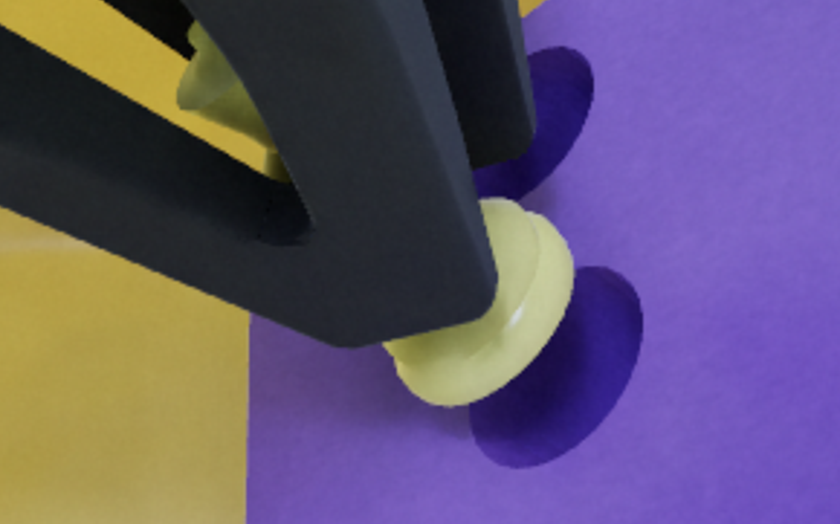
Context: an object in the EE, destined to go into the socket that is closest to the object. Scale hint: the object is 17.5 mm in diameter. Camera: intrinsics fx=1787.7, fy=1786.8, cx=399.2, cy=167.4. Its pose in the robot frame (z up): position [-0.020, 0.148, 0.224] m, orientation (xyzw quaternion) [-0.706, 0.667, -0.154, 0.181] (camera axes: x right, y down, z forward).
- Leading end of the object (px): (492, 317)
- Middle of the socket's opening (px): (553, 364)
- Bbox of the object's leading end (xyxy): [411, 231, 577, 407]
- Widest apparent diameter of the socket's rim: 226 px
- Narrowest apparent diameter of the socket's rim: 139 px
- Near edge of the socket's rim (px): (613, 408)
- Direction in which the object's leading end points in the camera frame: [0.65, 0.61, 0.45]
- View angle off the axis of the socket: 52 degrees
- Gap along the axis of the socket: 5.9 mm
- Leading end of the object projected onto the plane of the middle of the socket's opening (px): (539, 351)
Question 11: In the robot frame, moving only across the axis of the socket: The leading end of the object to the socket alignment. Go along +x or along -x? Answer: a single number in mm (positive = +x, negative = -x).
-1.7
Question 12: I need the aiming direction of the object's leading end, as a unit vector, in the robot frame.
[-0.29, -0.65, -0.70]
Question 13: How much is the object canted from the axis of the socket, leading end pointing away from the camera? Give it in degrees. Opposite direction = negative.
-3
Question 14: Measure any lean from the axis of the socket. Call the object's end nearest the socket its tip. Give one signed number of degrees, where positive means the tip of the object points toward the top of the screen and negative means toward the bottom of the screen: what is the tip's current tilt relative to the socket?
-5
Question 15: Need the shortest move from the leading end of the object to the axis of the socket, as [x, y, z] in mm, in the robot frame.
[-1.7, -1.1, 1.5]
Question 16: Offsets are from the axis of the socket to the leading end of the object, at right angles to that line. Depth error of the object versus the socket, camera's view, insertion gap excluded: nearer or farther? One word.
farther
